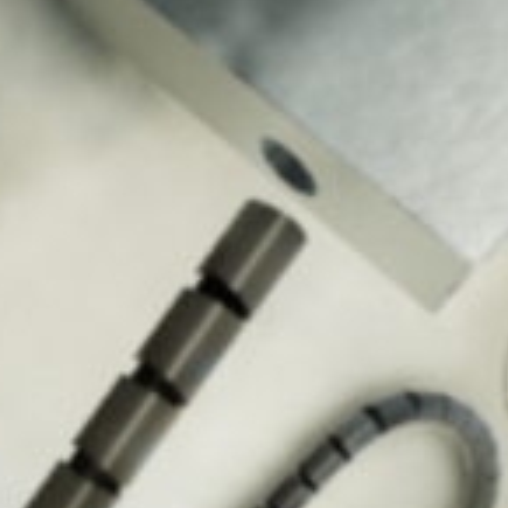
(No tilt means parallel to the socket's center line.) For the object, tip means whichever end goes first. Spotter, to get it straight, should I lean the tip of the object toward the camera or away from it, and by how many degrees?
Toward the camera, 10°
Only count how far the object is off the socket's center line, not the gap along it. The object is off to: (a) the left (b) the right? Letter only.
b
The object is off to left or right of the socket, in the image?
Right
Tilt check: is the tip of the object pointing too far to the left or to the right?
left
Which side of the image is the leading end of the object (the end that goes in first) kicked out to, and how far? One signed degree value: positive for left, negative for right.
6°
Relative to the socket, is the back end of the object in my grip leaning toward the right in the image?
Yes
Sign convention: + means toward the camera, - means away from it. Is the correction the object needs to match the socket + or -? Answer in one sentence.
The correction is -.
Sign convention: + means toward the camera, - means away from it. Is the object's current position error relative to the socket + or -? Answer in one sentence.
The error is +.
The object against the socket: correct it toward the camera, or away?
away
